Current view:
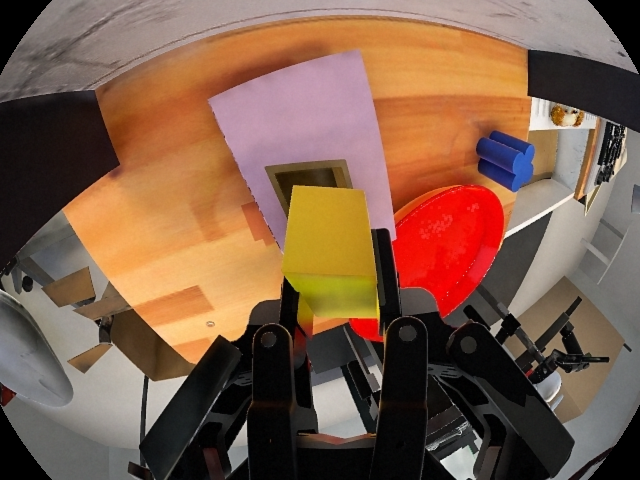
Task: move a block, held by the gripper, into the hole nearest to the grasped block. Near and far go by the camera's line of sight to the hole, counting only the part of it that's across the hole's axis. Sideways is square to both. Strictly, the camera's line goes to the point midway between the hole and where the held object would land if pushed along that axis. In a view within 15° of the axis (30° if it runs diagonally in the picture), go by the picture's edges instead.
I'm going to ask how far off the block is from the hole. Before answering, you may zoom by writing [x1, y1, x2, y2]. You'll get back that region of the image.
[240, 120, 450, 330]
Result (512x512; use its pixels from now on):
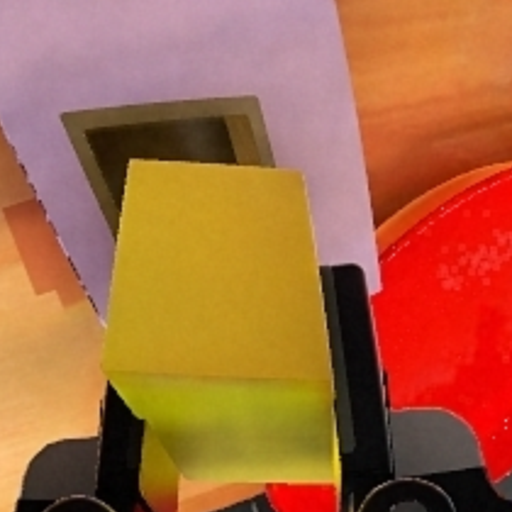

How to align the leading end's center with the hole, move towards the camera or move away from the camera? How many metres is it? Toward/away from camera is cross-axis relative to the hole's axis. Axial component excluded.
0.0035 m towards

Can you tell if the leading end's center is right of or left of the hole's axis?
Right

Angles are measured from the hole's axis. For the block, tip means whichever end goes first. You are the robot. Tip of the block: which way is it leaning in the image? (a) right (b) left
a
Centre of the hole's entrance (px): [199, 210]
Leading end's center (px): [240, 241]
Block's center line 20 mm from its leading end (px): [243, 331]
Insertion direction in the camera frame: [-0.29, -0.55, 0.78]
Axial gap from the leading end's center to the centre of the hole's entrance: 0.0113 m
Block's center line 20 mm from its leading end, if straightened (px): [285, 302]
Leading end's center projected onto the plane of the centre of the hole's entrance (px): [220, 214]
